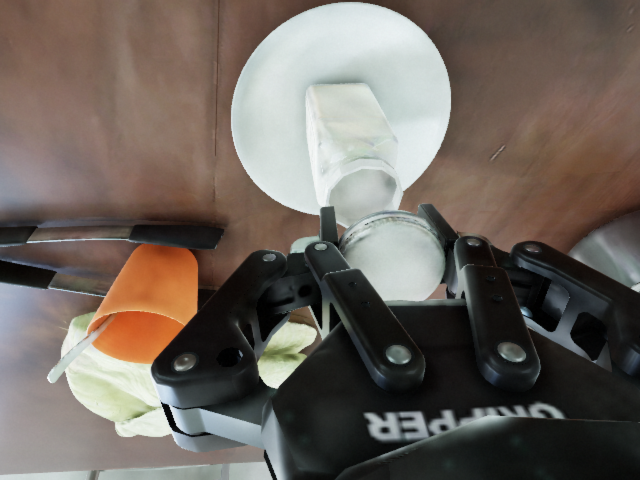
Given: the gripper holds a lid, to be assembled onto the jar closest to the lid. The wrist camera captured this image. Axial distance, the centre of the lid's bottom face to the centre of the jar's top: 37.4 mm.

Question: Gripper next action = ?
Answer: Swing the lid's rear end 16° further from the camera, pivoting on its leading end. Move the lid 1.7 mm to the left and 3.0 mm nearer to the camera. Then guide it straight on.
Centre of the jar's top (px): (364, 200)
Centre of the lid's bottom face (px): (387, 258)
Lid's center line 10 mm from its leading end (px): (391, 271)
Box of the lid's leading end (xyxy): [333, 209, 441, 300]
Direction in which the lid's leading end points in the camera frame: [-0.01, -0.48, 0.88]
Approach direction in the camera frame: [-0.10, -0.69, 0.72]
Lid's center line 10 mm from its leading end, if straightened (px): (393, 276)
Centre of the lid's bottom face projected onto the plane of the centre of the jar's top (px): (368, 203)
